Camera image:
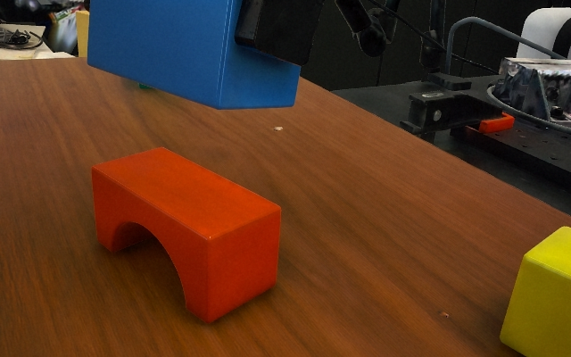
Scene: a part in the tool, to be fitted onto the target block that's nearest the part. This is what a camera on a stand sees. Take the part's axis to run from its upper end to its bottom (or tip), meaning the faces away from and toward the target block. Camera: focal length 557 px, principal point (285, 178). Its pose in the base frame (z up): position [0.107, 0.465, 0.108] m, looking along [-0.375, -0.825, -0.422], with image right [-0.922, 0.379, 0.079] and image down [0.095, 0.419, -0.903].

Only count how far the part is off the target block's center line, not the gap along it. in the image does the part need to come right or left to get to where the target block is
left
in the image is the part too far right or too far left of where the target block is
too far right
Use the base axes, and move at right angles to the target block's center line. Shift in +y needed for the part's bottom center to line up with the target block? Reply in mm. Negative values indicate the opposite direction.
-4
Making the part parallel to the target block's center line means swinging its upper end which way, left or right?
left
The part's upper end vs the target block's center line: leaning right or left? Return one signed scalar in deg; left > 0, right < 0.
-5
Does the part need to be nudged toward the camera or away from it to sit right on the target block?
Away from it
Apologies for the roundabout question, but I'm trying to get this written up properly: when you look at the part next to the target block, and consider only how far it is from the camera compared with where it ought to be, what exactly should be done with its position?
Move it farther from the camera
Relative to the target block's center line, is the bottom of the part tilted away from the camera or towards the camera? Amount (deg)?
towards, 7 degrees
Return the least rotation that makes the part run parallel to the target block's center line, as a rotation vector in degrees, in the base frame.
[-6, 7, 0]
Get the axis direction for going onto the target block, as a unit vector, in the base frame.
[0.00, 0.00, -1.00]
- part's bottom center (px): (185, 85)
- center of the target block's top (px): (182, 184)
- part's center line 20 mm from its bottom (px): (192, 12)
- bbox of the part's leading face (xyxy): [84, 65, 296, 111]
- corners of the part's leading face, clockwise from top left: (84, 65), (162, 67), (296, 108), (218, 111)
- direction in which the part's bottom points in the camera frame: [-0.15, 0.95, 0.29]
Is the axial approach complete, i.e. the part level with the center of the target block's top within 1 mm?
no
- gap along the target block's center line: 33 mm
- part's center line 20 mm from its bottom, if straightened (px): (185, 12)
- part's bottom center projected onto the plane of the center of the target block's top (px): (184, 190)
